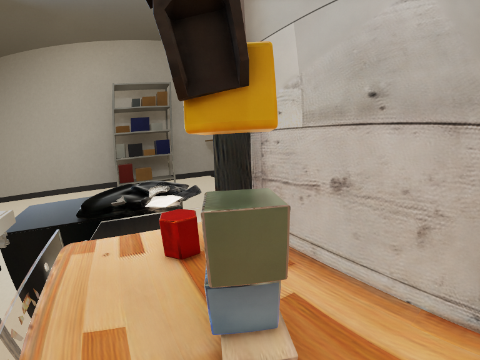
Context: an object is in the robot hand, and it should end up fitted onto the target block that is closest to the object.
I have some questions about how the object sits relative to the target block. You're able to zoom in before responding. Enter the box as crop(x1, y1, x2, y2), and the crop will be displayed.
crop(130, 40, 350, 260)
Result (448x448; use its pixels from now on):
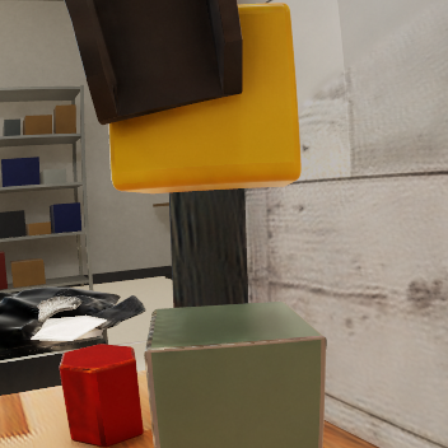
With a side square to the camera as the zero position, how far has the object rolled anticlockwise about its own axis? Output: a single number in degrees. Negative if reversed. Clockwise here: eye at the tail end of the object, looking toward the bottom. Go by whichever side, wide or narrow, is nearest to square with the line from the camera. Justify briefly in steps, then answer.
Across its bottom, its midline runs from (133, 193) to (294, 184)
Square to the camera, that would run from (131, 192) to (293, 184)
So it's rolled about 5° clockwise
=> -5
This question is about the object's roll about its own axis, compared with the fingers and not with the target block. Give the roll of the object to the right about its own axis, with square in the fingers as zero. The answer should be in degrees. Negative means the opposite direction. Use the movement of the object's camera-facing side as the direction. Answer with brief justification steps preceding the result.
Across its bottom, its midline runs from (133, 193) to (294, 184)
Square in the fingers, that would run from (131, 192) to (292, 184)
So it's rolled about 9° to the left
=> -9
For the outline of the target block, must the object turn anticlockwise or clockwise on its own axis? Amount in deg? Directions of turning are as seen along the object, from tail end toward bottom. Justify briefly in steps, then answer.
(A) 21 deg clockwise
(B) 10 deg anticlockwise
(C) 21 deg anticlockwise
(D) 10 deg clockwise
Across its bottom, its midline runs from (133, 193) to (294, 184)
Matched to the target block, that would run from (130, 192) to (291, 184)
So it's rolled about 10° clockwise
=> B
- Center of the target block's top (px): (227, 320)
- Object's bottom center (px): (212, 187)
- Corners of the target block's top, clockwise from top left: (151, 308), (285, 300), (329, 336), (142, 349)
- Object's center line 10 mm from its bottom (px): (209, 132)
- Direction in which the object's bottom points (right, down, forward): [0.05, 0.98, 0.17]
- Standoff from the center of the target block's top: 24.6 mm
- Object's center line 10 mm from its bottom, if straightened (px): (210, 132)
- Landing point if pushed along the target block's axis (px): (218, 321)
